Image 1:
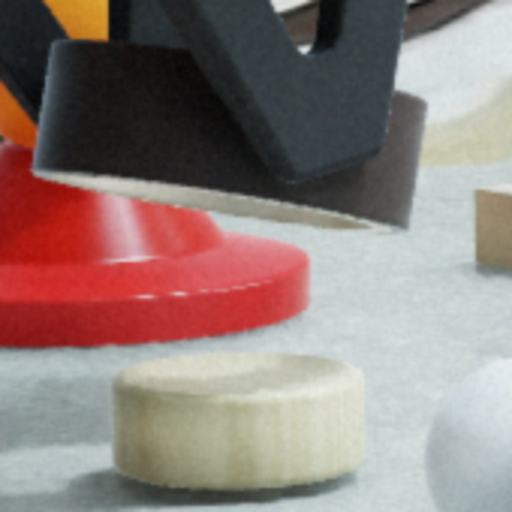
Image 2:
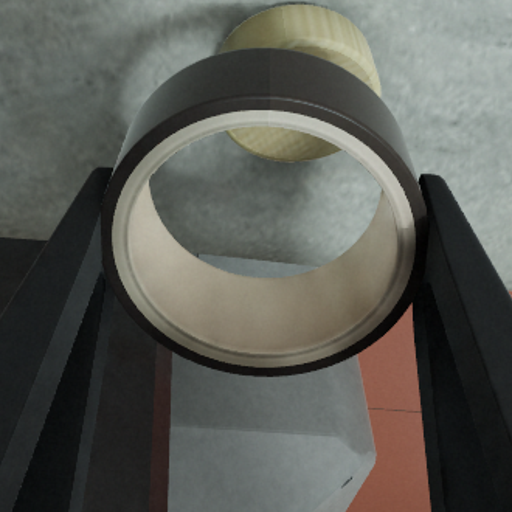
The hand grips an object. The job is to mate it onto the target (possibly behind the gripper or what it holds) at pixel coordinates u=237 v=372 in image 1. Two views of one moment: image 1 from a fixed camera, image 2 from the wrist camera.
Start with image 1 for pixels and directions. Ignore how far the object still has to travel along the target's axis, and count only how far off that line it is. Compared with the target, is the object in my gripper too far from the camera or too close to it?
It's too far from the camera.

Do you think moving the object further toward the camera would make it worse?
No

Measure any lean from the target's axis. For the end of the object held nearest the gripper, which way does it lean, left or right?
right

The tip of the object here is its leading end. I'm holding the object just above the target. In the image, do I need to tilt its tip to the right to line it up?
Yes

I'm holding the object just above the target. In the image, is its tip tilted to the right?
No

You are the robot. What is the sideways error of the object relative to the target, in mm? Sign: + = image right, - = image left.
-2 mm

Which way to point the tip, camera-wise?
Away from the camera.

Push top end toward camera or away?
toward
